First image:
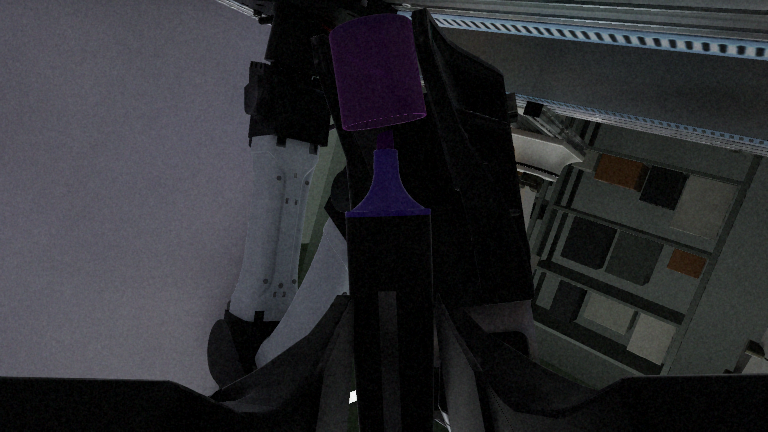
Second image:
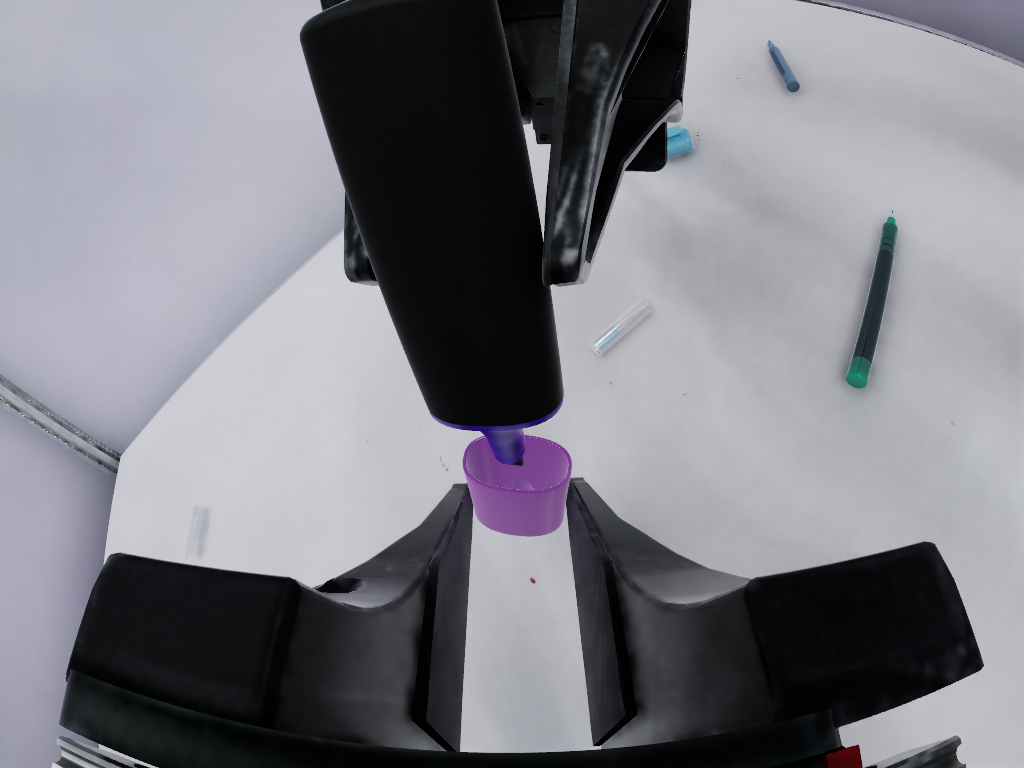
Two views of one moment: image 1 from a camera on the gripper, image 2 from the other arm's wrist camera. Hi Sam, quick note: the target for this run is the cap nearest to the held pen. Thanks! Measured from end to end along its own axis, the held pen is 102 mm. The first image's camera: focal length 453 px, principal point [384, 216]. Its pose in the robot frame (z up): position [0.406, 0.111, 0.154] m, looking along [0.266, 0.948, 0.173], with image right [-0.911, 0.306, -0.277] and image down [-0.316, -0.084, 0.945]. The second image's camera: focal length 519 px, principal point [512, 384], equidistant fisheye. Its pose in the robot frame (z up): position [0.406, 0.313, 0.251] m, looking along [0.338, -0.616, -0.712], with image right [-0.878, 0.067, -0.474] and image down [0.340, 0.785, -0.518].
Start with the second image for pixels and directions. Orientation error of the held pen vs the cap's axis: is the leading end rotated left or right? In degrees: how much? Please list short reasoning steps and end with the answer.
Leading end at [514, 464]
50 mm back along its center line: [471, 306]
If it were straight, that would be at [504, 313]
The difference has a component of 33.6 px left
At about 6.07 px/mm, that's 33.6 / 6.07 = 5.5 mm
Its rear end leans asin(5.5 / 50) = 6° that way, so its leading end points right
=> right, 6 deg

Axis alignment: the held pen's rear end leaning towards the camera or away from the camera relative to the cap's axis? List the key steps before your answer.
Leading end at [514, 464]
50 mm back along its center line: [471, 306]
If it were straight, that would be at [504, 313]
The difference has a component of 10.1 px away from the camera
At about 4.18 px/mm, that's 10.1 / 4.18 = 2.4 mm
Its rear end leans asin(2.4 / 50) = 3° that way, so its leading end points towards the camera
=> away

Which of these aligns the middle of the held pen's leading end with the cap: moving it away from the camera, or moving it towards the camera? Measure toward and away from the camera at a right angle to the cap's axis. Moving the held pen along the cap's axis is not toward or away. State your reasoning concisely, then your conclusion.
The second image: leading end at [514, 464], cap at [517, 461]
The first image: leading end at [385, 129], cap at [384, 122]
Let g be the gap along the axis, d the offset away from the second image's camera, and s the offset to the right in the second image
s ≈ -0.7 mm
In the second image it looks -0.5 mm out along the axis: 0.49 g + 0.87 d + 0.01 s = -0.5
In the first image it looks 2.4 mm out along the axis: 0.99 g - 0.16 d - 0.04 s = 2.4
Solving: g = 2.1 mm, d = -1.8 mm
=> away

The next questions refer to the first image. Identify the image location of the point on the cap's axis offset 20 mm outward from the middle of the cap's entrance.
[394, 184]

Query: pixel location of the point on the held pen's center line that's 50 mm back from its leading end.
[390, 284]

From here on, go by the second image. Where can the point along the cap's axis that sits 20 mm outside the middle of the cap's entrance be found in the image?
[514, 415]

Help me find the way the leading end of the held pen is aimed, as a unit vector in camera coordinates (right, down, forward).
[0.15, 0.64, 0.75]

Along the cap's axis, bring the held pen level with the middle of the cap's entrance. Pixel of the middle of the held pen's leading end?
[514, 468]

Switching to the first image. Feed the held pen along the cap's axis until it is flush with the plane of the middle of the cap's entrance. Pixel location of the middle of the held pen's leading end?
[384, 123]

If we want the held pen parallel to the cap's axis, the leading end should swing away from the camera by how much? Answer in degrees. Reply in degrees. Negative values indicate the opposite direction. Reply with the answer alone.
-1

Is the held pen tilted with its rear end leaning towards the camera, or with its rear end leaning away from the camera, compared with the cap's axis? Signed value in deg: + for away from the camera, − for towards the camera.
-1
